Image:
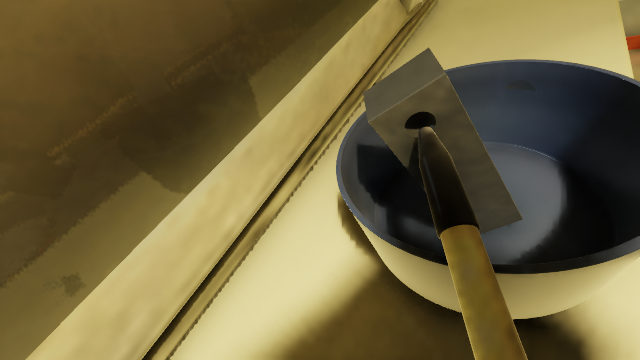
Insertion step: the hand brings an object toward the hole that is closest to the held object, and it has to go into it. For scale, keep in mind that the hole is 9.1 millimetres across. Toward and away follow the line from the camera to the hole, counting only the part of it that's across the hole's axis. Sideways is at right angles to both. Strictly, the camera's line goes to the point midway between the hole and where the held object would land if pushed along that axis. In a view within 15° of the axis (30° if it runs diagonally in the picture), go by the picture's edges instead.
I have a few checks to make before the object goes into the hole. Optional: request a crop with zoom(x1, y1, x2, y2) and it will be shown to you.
zoom(360, 60, 490, 190)
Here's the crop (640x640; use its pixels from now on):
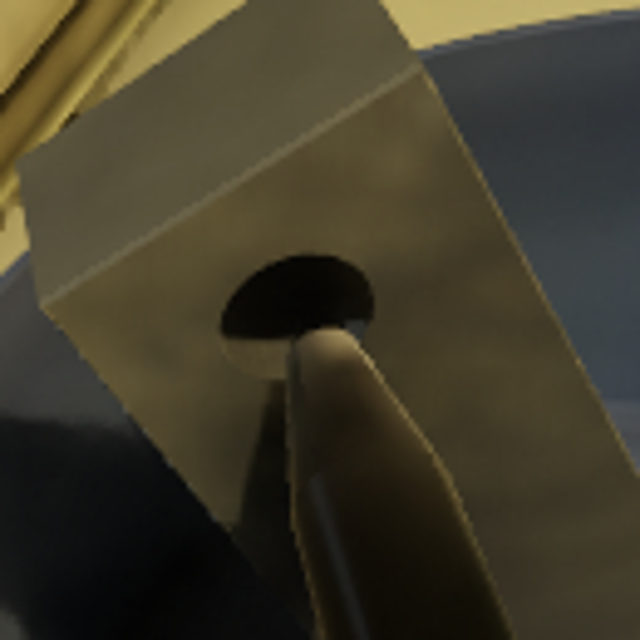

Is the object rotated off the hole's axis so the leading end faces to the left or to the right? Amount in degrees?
2 deg right

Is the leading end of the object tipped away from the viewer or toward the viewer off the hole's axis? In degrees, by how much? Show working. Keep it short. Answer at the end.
Leading end at (319, 350)
10 mm back along its center line: (359, 471)
If it were straight, that would be at (361, 454)
The difference has a component of 16.1 px away from the viewer
At about 13.03 px/mm, that's 16.1 / 13.03 = 1.2 mm
Its rear end leans asin(1.2 / 10) = 7° that way, so its leading end points toward the viewer
Answer: 7 deg toward

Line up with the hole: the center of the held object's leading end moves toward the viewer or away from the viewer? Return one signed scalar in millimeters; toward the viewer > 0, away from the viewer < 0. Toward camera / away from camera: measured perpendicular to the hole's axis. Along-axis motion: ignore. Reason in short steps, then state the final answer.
Leading end at (319, 350), hole at (295, 319)
Gap along the axis ≈ 1.5 mm
Pushed straight in, it lands at (313, 336)
Its miss has a component of 22.4 px away from the viewer
Scale that way ≈ 12.92 px/mm
Offset = 22.4 / 12.92 = 1.7 mm
Answer: 1.7

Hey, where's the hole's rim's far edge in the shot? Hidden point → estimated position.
(317, 373)

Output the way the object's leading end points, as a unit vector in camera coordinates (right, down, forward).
[0.00, -0.79, 0.62]

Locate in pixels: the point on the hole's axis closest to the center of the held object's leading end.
(301, 333)

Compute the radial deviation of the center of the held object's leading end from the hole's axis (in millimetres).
1.8
